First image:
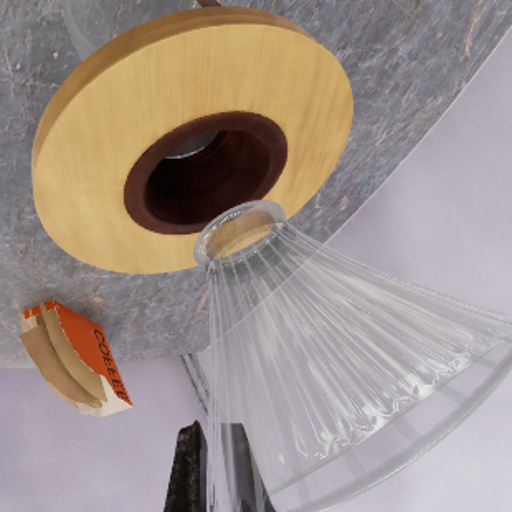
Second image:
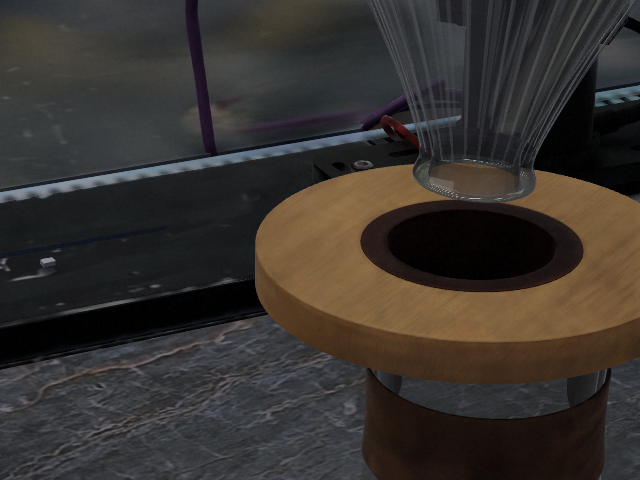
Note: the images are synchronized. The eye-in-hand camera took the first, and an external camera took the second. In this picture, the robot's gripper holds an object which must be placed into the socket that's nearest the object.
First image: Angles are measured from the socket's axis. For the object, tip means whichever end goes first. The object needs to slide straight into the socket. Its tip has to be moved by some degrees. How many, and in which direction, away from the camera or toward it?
2 degrees, toward the camera.
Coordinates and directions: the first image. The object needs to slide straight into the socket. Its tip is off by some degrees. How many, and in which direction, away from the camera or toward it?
2 degrees, away from the camera.
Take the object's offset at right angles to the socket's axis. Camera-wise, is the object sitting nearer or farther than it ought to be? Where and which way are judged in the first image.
farther
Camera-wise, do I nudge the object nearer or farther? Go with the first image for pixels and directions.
nearer
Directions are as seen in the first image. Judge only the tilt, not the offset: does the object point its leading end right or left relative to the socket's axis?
Left
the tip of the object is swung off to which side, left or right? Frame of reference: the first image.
left
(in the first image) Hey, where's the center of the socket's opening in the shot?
(210, 182)
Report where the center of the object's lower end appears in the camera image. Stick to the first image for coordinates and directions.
(238, 234)
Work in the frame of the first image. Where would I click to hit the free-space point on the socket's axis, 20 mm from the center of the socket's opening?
(233, 226)
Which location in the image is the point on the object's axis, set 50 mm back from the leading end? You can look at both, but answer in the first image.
(322, 362)
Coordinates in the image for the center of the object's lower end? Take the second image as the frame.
(473, 181)
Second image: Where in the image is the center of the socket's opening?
(471, 243)
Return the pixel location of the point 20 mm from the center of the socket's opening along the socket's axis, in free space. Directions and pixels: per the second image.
(475, 176)
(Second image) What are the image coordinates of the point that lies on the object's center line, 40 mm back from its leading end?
(489, 39)
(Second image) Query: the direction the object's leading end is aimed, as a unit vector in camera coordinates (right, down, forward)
[-0.08, 0.92, 0.38]
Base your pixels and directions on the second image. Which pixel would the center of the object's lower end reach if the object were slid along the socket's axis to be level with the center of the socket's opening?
(470, 250)
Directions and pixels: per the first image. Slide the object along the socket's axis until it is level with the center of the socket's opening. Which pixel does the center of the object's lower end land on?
(215, 189)
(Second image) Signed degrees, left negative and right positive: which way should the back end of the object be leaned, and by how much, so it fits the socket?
-3°
